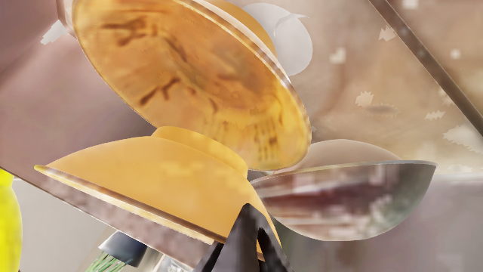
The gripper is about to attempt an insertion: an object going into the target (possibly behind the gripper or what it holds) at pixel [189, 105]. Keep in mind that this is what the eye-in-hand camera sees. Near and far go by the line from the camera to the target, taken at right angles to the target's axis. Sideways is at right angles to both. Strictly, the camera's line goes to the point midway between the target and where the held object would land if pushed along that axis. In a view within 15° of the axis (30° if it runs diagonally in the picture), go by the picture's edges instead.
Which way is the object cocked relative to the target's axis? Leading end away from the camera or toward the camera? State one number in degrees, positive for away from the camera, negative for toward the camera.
-1

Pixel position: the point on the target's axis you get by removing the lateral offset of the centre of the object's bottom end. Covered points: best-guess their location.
(169, 134)

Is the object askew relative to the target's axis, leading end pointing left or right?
left

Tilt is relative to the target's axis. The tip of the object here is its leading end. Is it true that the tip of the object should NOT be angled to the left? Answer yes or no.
yes

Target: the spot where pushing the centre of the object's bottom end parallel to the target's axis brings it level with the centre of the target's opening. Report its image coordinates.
(220, 122)

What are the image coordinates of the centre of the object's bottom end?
(201, 152)

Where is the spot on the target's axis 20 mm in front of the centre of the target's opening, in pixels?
(176, 124)

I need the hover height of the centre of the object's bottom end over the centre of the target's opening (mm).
30.6

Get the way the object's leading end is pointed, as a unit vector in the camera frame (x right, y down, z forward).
[0.35, -0.85, 0.39]

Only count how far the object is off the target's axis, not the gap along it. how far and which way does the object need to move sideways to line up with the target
28.8 mm left

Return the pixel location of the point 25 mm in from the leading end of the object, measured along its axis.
(188, 182)
